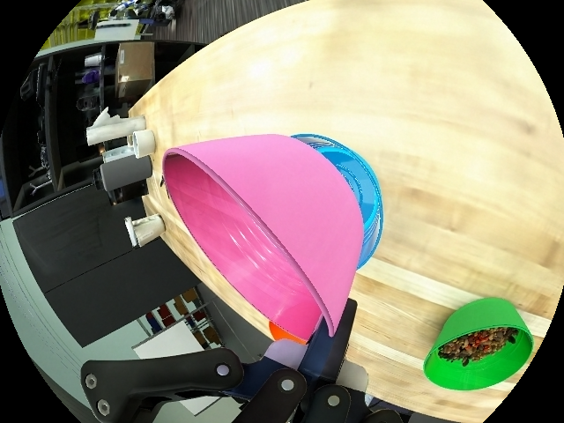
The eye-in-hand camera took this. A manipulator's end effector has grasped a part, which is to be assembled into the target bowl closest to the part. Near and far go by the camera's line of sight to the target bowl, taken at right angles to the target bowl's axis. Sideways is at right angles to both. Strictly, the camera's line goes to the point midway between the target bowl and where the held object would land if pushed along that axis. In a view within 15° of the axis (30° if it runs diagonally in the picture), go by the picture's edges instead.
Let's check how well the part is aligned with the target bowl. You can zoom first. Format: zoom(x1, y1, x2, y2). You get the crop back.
zoom(130, 80, 420, 370)
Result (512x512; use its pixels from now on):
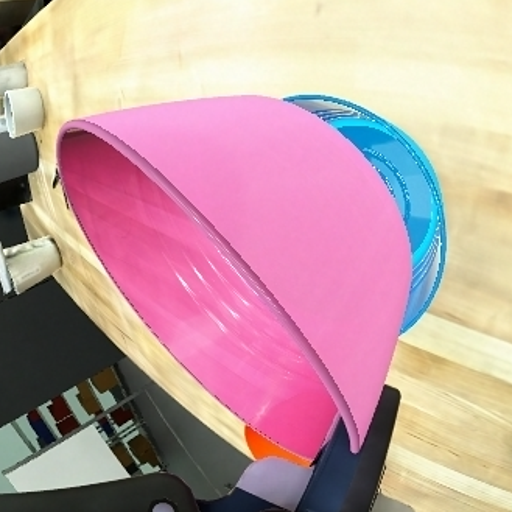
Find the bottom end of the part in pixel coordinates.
(285, 227)
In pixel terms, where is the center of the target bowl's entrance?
(312, 233)
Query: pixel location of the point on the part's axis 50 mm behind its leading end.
(172, 324)
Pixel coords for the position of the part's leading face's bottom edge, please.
(364, 328)
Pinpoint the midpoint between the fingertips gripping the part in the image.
(368, 401)
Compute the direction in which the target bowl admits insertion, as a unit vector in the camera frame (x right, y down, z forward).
[0.63, -0.34, 0.70]
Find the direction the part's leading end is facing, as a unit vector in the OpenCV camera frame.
[0.65, -0.55, 0.52]
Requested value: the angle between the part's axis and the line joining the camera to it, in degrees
56 degrees
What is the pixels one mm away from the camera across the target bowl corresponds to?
1.7
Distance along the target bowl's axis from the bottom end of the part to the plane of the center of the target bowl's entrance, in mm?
31.5 mm
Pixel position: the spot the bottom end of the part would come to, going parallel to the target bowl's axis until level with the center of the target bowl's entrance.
(330, 202)
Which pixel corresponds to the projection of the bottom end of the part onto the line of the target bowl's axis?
(266, 262)
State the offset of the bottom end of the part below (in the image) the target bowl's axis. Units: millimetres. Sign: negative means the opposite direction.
-7.4
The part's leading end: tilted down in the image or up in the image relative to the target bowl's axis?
up
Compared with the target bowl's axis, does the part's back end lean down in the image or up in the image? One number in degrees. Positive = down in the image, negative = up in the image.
10
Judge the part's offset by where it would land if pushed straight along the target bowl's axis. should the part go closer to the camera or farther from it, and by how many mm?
farther from the camera, 17.2 mm
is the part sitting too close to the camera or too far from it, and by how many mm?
too close to the camera, 17.2 mm
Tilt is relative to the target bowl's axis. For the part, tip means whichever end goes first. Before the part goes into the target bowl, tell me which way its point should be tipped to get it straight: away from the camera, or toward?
Away
